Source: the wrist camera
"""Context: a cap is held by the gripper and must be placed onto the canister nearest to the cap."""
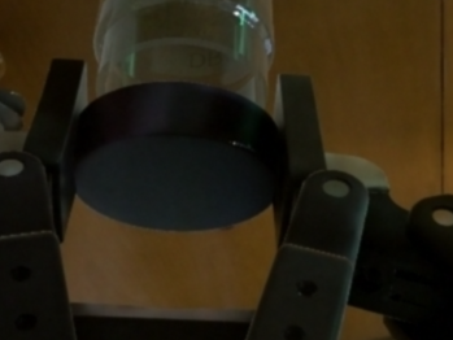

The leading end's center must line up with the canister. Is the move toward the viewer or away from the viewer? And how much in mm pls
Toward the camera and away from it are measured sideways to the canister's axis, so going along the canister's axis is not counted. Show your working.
Leading end at (178, 138), canister at (182, 94)
Gap along the axis ≈ 11.7 mm
Pushed straight on, it lands at (180, 96)
Its miss has a component of 1.6 px away from the viewer
Scale that way ≈ 2.72 px/mm
Offset = 1.6 / 2.72 = 0.6 mm
So: Toward, 0.6 mm

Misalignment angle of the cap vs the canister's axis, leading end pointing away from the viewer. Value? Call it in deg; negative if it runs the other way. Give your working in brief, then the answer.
If it were straight, the cap would be seen about 55° from end-on
It's seen about 59° from end-on
Its tail end leans 59 - 55 = 4° away from the viewer, so its leading end points toward the viewer
So: -4

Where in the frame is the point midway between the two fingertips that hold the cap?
(180, 100)

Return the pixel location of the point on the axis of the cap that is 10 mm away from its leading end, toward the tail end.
(175, 179)

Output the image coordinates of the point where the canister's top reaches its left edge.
(94, 90)

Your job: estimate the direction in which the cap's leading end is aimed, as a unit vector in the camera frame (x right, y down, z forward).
[0.01, -0.84, 0.55]

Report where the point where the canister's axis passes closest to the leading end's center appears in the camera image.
(180, 137)

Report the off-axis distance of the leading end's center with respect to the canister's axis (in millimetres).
0.7 mm
